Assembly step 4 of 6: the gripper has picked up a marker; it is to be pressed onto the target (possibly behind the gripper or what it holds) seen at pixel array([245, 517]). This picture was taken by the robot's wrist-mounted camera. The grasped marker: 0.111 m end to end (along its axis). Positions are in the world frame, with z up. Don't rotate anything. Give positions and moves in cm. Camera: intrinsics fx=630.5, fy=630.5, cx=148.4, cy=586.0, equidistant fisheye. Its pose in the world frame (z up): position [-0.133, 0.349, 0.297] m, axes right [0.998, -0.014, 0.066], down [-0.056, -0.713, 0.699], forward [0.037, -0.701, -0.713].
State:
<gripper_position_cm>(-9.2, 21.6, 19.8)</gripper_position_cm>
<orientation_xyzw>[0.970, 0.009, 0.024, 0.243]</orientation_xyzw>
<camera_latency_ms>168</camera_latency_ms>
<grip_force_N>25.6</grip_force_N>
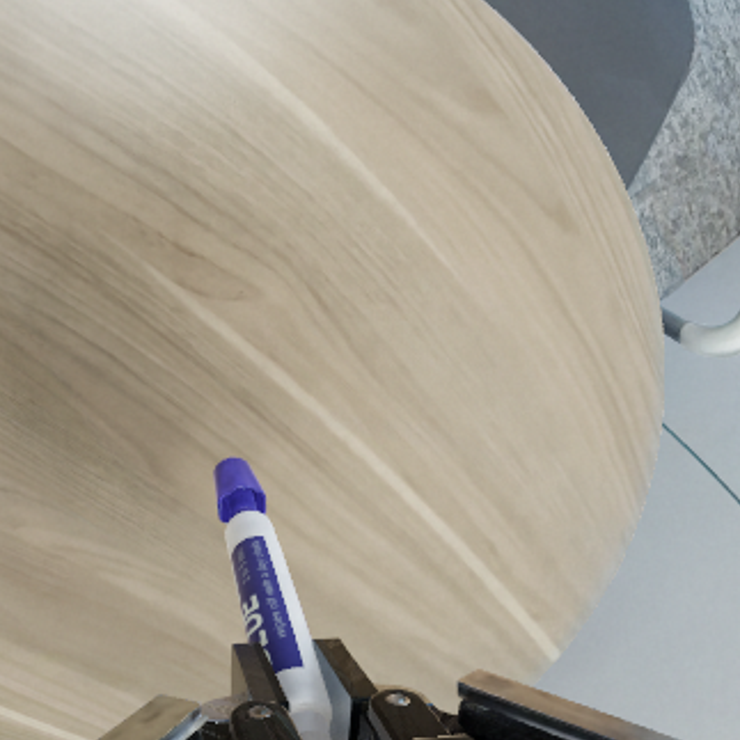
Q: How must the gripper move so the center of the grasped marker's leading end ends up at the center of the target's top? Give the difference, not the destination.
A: (0.0, 0.0, -0.8)
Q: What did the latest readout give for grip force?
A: 25.6 N
